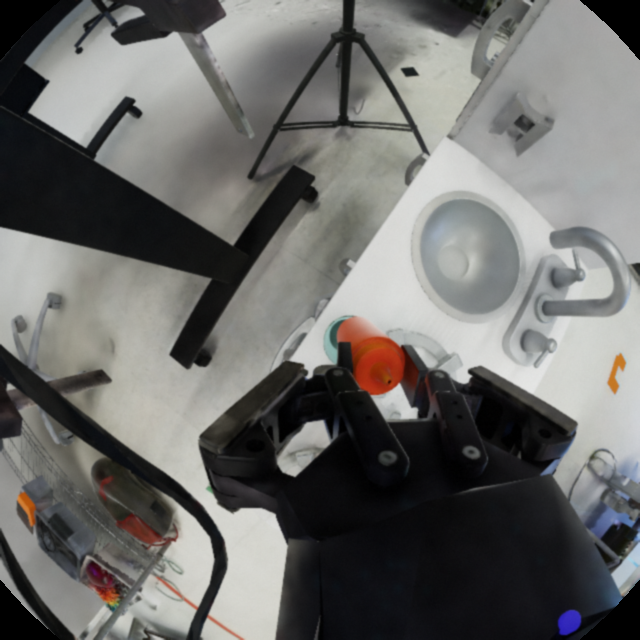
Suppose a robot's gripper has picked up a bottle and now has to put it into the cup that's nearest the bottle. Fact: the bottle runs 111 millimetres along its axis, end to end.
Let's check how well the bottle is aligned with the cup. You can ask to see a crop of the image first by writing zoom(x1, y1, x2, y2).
zoom(290, 270, 410, 390)
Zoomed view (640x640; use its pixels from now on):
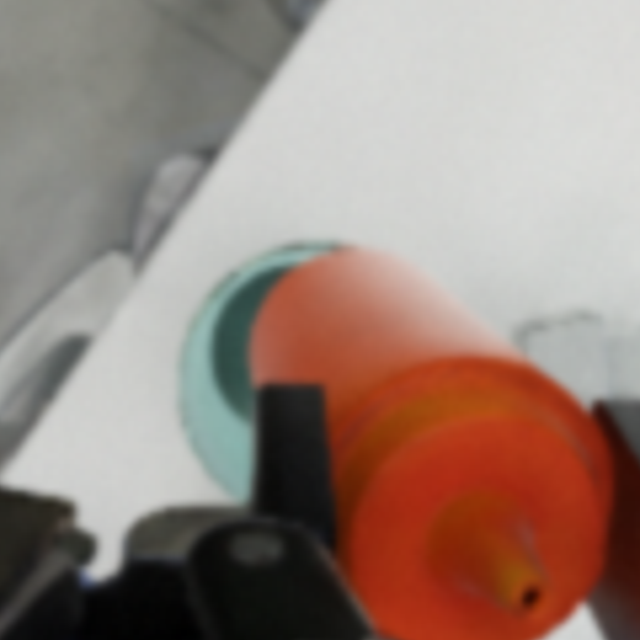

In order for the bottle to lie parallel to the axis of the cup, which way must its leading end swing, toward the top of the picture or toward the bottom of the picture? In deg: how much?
7° down

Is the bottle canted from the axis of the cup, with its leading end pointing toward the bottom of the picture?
No

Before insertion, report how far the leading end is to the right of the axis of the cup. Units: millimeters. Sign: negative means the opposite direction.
5.1

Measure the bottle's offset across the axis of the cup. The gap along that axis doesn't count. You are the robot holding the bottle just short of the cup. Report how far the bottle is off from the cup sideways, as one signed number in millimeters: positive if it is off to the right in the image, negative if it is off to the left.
+5.1 mm

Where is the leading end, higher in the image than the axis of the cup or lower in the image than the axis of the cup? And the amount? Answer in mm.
5.9 mm higher

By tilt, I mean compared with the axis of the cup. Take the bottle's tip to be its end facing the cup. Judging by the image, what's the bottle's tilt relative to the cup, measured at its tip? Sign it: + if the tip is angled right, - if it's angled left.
-3°

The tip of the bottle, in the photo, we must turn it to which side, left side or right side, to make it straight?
right
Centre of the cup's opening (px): [320, 386]
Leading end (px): [354, 352]
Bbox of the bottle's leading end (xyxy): [248, 246, 459, 454]
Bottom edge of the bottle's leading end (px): [351, 454]
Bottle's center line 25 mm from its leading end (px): [379, 389]
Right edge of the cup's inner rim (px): [457, 385]

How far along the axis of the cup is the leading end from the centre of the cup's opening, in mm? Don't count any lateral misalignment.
Can't tell exactly when looking along the axis: roughly 0 to 21 mm. A look from the side would settle it.
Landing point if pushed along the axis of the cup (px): [352, 349]
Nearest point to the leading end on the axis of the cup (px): [322, 389]
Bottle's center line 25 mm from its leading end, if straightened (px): [370, 367]
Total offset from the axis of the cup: 7.8 mm
